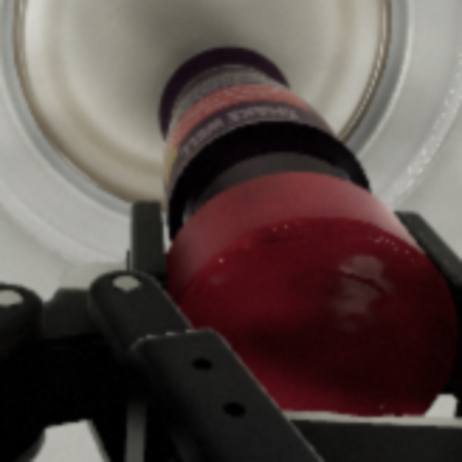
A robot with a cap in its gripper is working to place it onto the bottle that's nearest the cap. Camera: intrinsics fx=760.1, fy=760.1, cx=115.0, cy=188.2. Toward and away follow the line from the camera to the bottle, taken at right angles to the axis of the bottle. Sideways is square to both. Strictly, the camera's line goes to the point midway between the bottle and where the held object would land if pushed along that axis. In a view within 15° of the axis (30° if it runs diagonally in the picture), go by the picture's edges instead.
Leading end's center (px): (286, 291)
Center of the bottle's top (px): (277, 238)
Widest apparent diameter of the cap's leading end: 260 px
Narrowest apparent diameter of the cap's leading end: 223 px
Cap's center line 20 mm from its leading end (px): (308, 349)
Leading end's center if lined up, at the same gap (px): (305, 305)
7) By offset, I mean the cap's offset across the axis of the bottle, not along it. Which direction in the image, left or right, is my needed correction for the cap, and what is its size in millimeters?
Right, 2.4 mm
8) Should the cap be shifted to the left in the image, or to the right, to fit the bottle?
It should be shifted to the right.
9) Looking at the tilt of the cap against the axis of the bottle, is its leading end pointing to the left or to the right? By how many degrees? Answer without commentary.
0°
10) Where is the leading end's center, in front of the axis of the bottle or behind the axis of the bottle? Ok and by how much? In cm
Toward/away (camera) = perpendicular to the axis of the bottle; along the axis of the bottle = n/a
In front, 0.44 cm
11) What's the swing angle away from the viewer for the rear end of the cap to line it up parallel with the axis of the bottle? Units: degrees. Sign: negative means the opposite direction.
0
